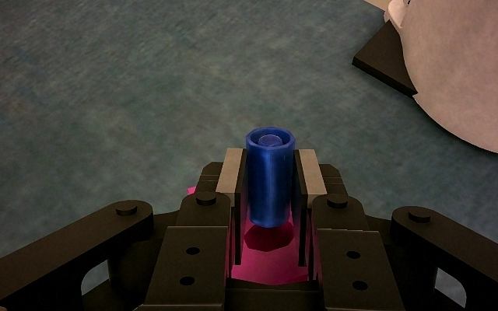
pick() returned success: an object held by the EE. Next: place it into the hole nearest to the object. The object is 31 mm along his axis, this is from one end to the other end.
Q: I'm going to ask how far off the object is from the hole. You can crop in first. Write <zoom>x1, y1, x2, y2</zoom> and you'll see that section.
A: <zoom>150, 70, 390, 310</zoom>
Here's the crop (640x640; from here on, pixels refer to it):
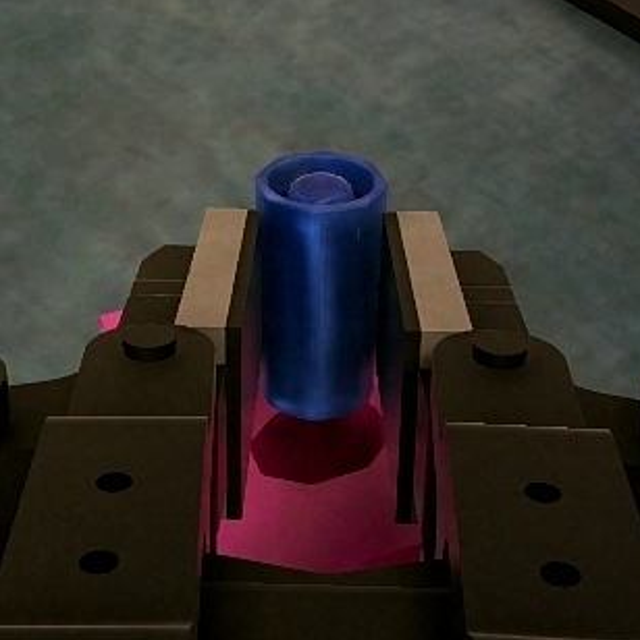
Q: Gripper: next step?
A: Tilt the object's back end 10 degrees left and 5 degrees away from the camera, pivoting on its leading end. Move the object 7.0 mm away from the camera. Then push it straight in.
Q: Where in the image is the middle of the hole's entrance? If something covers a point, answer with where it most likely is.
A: (319, 439)
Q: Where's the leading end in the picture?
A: (316, 386)
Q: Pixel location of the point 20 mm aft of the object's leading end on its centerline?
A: (319, 257)
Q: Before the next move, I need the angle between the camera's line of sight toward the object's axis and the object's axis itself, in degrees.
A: 54
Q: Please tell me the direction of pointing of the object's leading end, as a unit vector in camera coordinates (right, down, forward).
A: [0.00, 0.87, 0.48]
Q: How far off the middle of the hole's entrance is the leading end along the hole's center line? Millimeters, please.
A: 13.2 mm
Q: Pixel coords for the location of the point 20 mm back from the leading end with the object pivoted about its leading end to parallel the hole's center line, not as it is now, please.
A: (289, 254)
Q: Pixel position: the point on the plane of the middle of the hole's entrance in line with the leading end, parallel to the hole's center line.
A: (332, 466)
